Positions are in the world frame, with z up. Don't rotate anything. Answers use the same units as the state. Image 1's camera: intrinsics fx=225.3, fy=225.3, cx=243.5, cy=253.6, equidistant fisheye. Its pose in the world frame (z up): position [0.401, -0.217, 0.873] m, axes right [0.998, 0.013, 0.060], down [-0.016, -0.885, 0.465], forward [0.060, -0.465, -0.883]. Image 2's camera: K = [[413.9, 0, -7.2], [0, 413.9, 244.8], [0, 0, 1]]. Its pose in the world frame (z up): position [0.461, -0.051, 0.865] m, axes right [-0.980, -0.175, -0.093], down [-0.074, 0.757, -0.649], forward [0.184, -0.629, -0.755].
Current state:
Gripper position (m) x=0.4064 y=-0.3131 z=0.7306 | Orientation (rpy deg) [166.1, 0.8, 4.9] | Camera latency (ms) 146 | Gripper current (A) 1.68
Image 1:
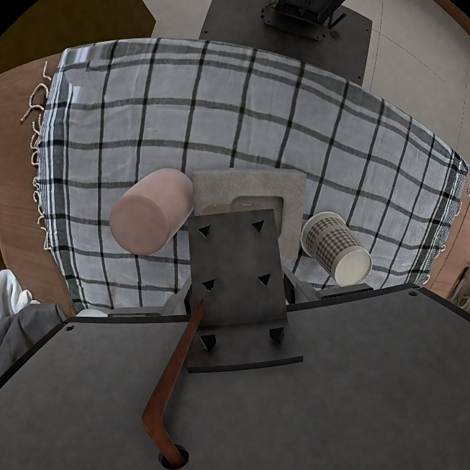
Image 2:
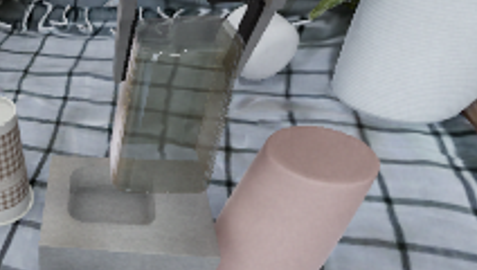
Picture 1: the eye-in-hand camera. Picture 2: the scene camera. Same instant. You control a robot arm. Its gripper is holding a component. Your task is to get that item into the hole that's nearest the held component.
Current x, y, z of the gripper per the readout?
x=0.4064 y=-0.3131 z=0.7306
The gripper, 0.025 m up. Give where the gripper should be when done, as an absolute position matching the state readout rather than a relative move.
x=0.4064 y=-0.3131 z=0.7556
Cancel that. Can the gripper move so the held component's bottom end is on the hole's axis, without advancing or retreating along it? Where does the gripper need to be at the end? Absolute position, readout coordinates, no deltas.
x=0.4345 y=-0.3140 z=0.7306
